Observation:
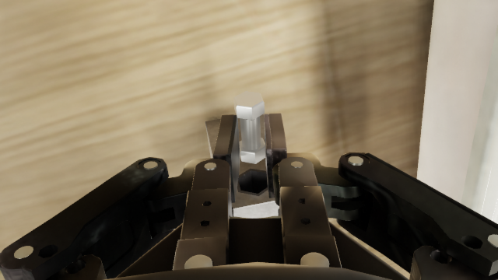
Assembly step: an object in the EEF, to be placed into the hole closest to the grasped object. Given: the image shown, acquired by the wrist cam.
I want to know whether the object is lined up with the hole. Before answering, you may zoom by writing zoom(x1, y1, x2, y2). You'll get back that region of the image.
zoom(190, 80, 330, 220)
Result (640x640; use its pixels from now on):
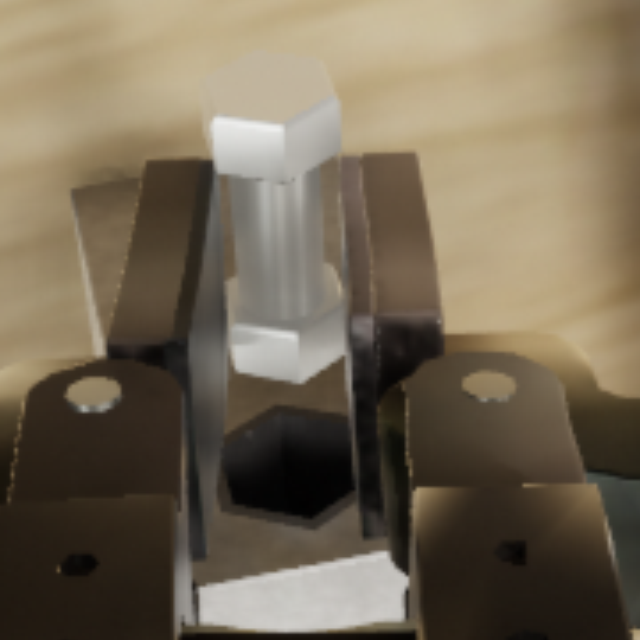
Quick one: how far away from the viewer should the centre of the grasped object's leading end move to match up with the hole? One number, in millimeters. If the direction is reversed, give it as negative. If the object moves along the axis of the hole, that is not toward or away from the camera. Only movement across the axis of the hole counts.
-7
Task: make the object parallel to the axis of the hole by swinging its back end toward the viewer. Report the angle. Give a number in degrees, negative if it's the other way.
-1
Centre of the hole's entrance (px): (294, 464)
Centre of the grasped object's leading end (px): (286, 344)
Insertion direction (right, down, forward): [0.06, 0.79, 0.62]
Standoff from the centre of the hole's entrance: 10 mm
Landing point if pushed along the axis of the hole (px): (292, 419)
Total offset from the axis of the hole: 7 mm
